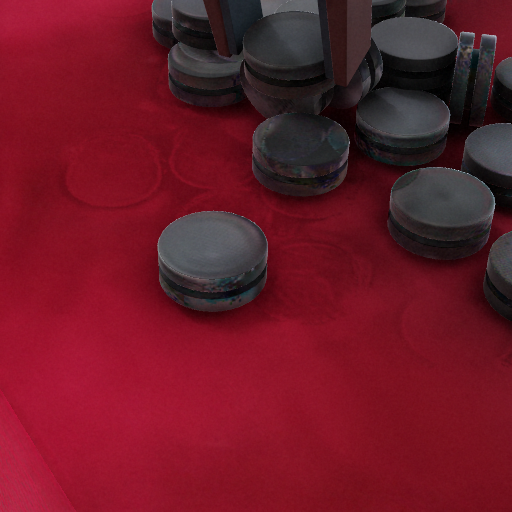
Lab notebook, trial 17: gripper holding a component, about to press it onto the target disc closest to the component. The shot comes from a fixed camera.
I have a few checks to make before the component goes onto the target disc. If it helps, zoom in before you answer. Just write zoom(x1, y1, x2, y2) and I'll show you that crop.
zoom(200, 0, 410, 210)
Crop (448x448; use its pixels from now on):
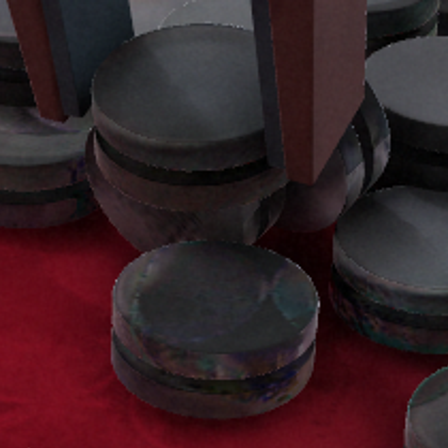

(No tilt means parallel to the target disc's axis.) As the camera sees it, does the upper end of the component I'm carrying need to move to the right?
Yes

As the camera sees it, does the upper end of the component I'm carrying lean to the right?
No

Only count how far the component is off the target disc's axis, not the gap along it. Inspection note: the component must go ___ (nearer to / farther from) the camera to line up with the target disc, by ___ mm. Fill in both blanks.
Nearer to, 9.8 mm

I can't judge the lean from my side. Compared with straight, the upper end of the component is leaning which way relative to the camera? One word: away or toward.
toward

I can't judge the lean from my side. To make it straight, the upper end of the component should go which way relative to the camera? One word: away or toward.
away

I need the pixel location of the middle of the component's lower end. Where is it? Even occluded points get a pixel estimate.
(200, 149)

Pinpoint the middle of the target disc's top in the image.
(215, 294)

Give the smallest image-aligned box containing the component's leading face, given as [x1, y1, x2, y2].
[96, 90, 305, 213]

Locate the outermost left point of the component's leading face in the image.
(95, 150)

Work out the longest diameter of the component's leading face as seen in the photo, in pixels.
209

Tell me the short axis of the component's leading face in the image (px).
122

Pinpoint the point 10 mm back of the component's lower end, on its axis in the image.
(198, 96)

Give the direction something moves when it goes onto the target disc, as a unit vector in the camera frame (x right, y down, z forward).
[-0.02, 0.77, 0.64]

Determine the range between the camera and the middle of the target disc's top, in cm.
37.3 cm

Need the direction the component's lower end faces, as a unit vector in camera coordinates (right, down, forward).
[0.05, 0.71, 0.71]

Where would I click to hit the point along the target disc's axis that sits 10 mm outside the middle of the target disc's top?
(218, 240)

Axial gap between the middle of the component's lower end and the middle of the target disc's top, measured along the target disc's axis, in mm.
20.4 mm

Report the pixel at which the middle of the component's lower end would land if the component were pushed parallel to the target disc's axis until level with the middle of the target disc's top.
(195, 259)
